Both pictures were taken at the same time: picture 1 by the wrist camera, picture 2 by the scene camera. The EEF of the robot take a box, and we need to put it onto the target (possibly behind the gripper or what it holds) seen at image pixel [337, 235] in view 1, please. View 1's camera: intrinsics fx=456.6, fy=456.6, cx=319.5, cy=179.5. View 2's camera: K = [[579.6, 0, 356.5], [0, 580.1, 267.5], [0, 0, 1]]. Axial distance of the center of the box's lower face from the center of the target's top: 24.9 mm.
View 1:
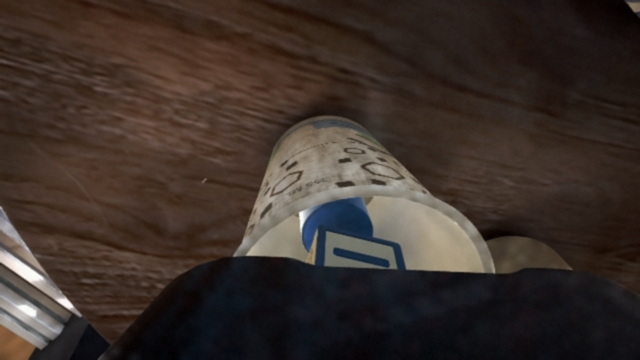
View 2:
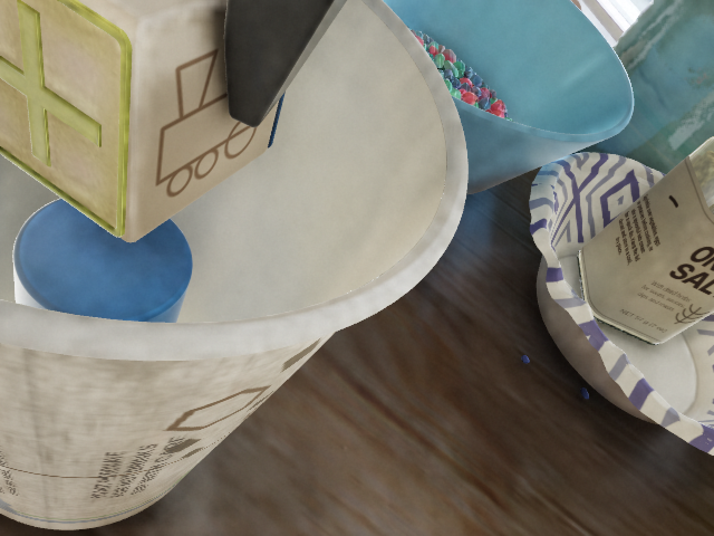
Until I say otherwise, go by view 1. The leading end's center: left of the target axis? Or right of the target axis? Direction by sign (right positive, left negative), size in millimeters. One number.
0.5
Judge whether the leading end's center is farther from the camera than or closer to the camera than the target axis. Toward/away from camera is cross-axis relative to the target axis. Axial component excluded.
closer
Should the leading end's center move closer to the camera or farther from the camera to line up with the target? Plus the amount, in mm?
1.8 mm farther
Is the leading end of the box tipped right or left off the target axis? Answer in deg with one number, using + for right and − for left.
5.9
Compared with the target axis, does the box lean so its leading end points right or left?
right
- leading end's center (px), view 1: (346, 268)
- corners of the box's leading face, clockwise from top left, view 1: (318, 222), (400, 243), (371, 310), (295, 292)
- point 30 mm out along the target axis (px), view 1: (347, 282)
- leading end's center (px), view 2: (131, 143)
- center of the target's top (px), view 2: (108, 251)
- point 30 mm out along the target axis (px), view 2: (127, 123)
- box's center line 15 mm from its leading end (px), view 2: (133, 54)
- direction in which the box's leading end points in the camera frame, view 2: [-0.30, 0.62, 0.73]
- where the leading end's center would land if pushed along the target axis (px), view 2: (115, 245)
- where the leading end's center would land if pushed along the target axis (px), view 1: (337, 231)
